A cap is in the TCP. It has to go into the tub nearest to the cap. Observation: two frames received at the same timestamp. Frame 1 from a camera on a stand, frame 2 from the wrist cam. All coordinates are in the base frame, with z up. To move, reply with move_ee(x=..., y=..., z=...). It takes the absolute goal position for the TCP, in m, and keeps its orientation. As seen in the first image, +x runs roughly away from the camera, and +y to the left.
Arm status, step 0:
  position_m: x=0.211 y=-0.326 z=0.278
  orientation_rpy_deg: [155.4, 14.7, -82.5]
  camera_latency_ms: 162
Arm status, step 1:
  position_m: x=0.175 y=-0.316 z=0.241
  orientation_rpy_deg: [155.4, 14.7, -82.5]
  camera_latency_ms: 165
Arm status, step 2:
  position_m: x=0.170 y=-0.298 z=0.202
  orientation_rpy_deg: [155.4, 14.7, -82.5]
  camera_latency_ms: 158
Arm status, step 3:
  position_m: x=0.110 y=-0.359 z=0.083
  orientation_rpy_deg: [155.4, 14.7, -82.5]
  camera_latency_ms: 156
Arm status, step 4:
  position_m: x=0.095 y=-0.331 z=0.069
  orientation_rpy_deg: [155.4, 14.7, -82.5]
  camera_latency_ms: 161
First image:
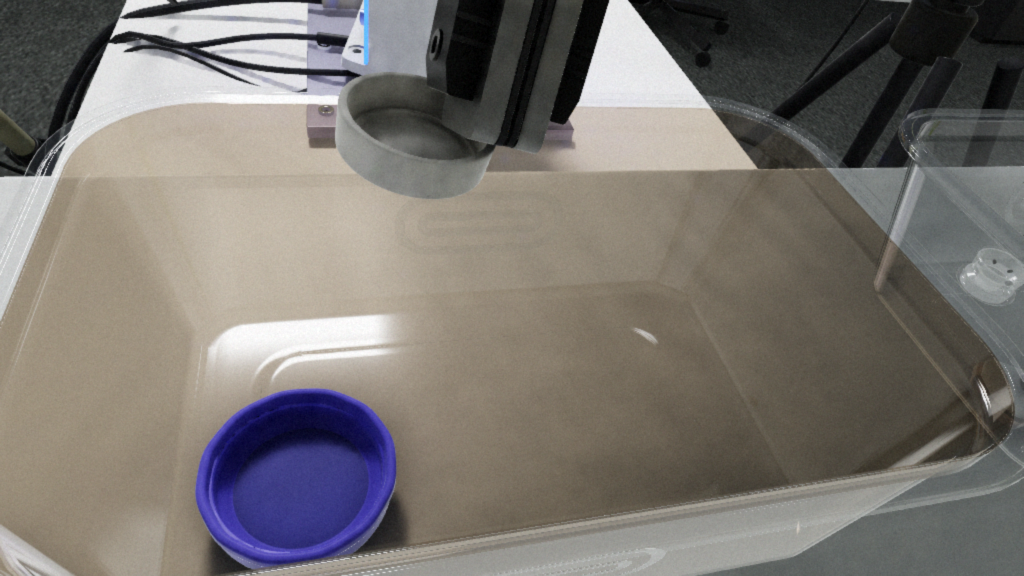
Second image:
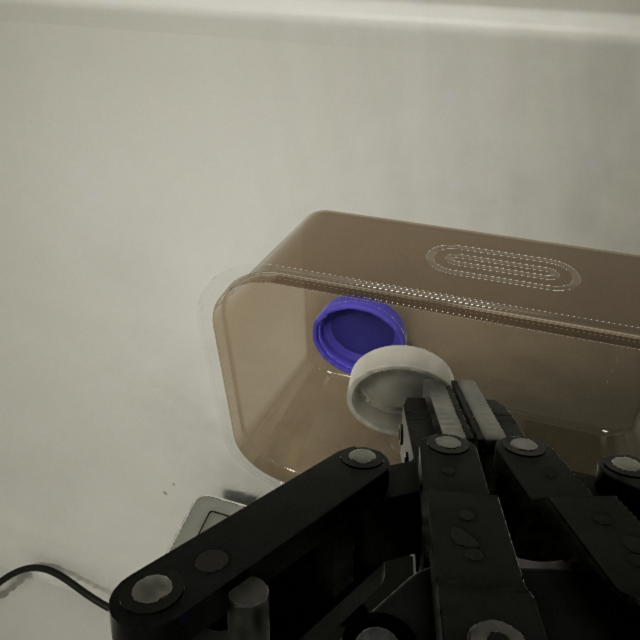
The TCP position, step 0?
x=0.211 y=-0.326 z=0.278
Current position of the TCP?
x=0.095 y=-0.331 z=0.069
